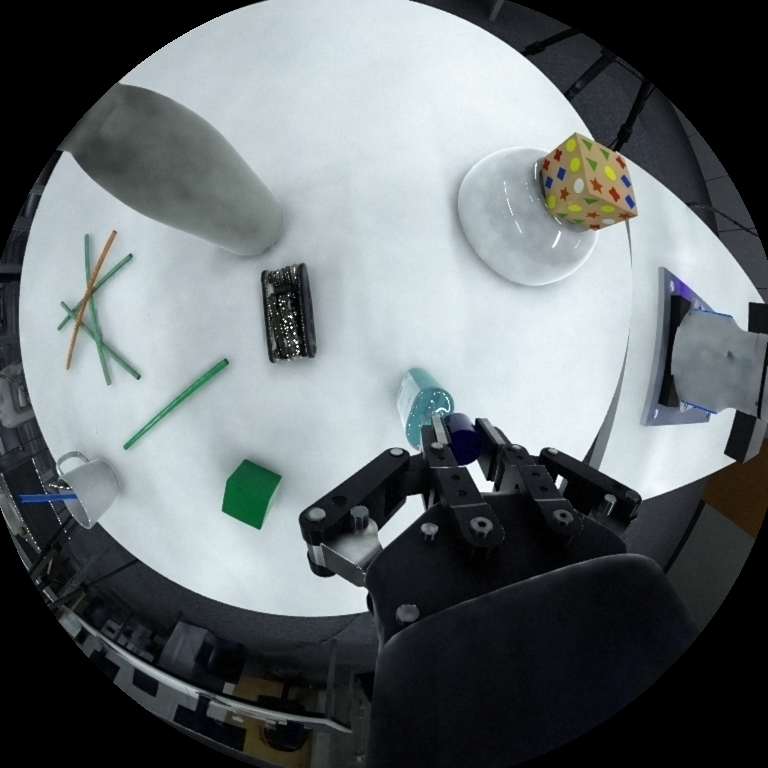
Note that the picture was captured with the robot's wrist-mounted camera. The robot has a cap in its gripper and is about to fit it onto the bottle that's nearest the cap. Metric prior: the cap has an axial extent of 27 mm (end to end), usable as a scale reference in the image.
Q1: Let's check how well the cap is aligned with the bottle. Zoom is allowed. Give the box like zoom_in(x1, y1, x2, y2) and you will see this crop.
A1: zoom_in(400, 360, 500, 460)
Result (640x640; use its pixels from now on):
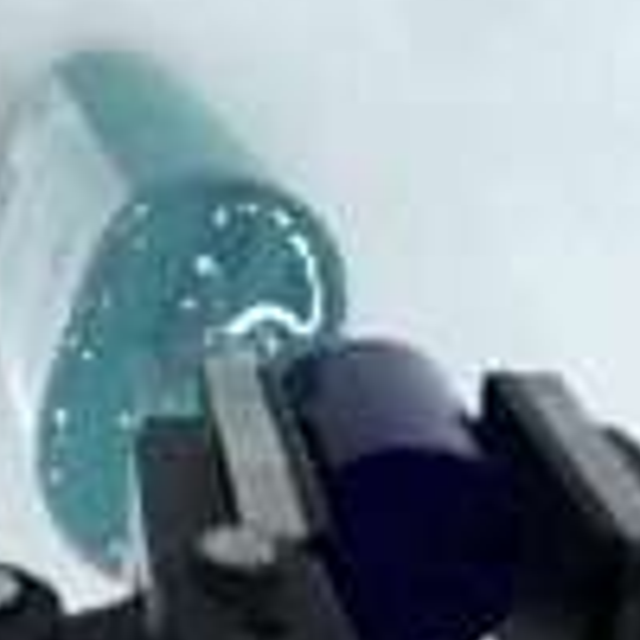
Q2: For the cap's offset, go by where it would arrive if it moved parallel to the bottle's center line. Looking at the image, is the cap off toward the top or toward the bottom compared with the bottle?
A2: It's off toward the top of the image.
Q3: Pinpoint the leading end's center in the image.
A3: (357, 439)
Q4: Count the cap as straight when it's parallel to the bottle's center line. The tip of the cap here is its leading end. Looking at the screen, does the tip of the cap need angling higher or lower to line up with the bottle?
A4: Lower
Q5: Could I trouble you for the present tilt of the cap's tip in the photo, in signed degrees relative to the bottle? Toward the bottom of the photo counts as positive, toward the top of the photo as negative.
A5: -3°
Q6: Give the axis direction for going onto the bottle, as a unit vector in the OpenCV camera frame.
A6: [-0.03, -0.22, 0.97]
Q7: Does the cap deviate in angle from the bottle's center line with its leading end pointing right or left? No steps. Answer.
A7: right
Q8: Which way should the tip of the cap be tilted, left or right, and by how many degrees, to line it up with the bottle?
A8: Left, 7 degrees
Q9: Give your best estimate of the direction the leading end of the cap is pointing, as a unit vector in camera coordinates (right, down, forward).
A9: [0.09, -0.27, 0.96]
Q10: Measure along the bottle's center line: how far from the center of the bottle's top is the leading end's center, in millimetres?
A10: 20.3 mm
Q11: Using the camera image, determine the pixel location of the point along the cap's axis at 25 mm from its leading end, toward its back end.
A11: (399, 559)
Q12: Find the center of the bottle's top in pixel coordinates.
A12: (199, 402)
